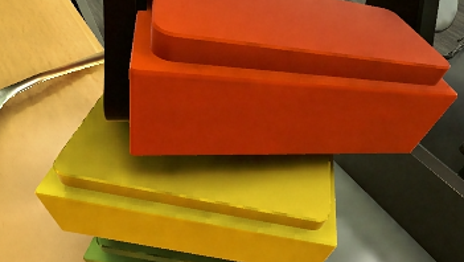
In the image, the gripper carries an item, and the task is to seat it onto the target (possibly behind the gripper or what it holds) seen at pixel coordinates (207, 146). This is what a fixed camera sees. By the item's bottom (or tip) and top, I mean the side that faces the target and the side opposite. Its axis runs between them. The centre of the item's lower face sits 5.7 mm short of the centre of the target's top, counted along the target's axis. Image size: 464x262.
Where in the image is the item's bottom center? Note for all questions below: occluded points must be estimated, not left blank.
(275, 105)
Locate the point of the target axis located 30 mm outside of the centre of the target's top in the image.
(211, 36)
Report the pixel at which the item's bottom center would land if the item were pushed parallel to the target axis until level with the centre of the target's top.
(271, 120)
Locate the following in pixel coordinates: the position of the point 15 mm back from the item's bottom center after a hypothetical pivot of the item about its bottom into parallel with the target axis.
(288, 56)
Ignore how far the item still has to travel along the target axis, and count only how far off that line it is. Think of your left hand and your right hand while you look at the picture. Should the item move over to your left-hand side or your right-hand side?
It should move over to the left-hand side.
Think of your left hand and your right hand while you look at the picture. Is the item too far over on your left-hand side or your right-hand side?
It's too far over on the right-hand side.
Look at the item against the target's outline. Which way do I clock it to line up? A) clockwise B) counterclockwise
A
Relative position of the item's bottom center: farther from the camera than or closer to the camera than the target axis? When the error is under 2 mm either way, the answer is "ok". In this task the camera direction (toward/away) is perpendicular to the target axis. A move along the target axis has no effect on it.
farther
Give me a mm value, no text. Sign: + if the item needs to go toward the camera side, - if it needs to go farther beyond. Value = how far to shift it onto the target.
11
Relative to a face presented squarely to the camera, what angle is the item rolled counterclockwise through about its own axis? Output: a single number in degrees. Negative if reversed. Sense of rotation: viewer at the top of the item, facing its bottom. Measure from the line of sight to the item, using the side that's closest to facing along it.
28
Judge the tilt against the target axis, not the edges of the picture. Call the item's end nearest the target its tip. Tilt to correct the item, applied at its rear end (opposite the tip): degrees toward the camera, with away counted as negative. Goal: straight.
6°
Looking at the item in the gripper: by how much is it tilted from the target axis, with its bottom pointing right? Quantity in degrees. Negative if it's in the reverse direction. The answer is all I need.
-6
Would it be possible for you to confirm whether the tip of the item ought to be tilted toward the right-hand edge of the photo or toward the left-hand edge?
It ought to be tilted toward the right-hand edge.
